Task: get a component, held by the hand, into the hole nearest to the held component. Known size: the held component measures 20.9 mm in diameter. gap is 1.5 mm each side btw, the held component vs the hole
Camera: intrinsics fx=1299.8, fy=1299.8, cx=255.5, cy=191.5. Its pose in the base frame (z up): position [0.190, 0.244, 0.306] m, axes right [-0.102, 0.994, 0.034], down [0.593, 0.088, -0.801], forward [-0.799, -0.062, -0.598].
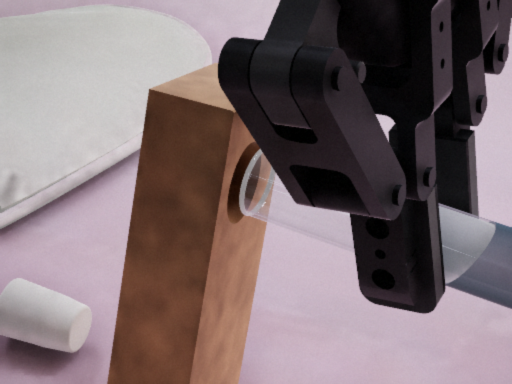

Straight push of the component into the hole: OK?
No. Swing the component's back end 3 deg up in the image and 3 deg farther from the camera, pivoting on its leading end. Shift the component 2 mm down in the image and 3 mm closer to the camera. Then slide it straight in.

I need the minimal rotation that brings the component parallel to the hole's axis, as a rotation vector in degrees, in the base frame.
[1, 0, 4]

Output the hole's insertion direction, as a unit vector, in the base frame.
[-0.30, -0.96, 0.00]

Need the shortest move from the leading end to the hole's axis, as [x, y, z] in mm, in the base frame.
[3.1, -1.0, 0.5]
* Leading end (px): (255, 180)
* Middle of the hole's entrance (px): (244, 183)
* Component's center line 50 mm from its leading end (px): (420, 236)
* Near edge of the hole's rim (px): (231, 179)
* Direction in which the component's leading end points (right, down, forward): [-0.89, -0.31, 0.35]
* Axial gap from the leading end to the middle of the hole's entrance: 2 mm
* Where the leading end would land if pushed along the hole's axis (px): (249, 178)
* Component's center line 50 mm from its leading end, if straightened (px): (425, 227)
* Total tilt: 5 deg
